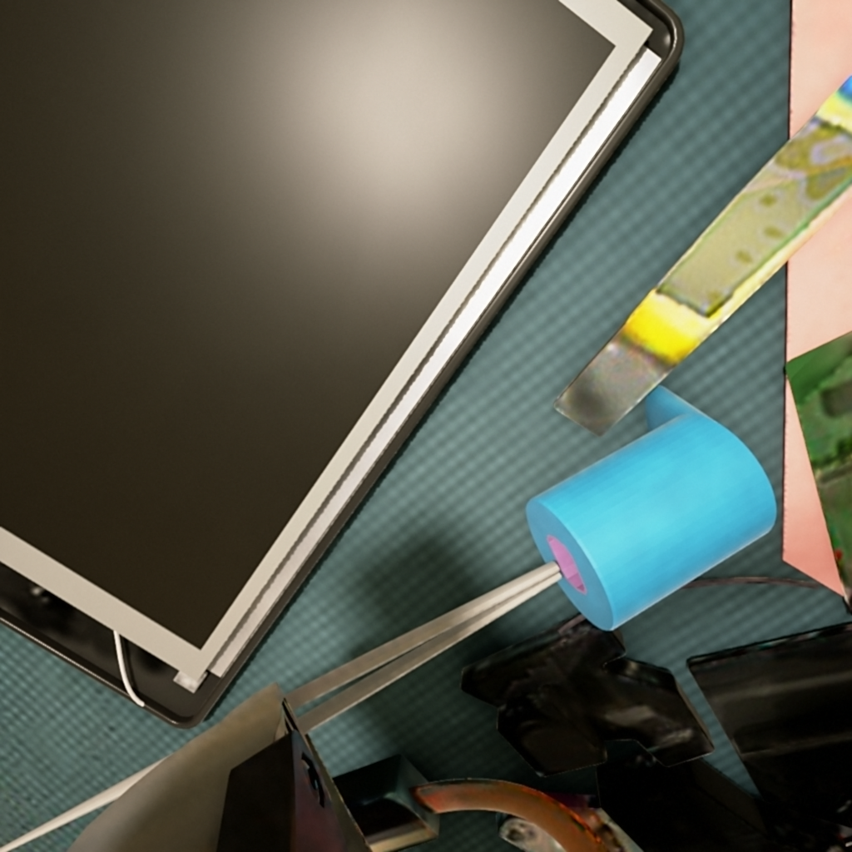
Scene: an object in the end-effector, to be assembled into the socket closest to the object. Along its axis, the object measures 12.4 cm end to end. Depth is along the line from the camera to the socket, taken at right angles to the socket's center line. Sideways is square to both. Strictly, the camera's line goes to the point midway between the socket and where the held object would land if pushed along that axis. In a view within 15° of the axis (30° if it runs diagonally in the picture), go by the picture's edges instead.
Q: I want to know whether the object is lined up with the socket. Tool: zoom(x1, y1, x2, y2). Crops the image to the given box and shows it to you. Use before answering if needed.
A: zoom(440, 500, 610, 670)
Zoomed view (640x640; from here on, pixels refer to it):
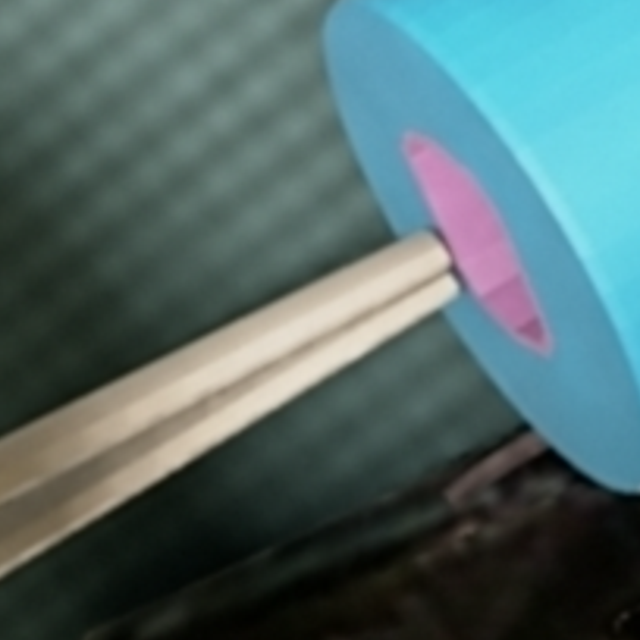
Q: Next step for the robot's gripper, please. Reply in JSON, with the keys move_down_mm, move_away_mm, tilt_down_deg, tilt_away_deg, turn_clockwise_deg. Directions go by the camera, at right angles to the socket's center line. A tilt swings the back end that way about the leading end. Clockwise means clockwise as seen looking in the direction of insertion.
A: {"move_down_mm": 0.0, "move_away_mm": -4.8, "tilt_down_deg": 1, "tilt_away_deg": 0, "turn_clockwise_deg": 0}
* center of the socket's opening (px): [475, 241]
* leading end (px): [441, 261]
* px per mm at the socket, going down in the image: 20.4
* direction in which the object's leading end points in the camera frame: [0.89, -0.43, 0.18]
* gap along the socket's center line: 1 mm
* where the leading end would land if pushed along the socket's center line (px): [454, 253]
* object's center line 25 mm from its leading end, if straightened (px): [37, 500]
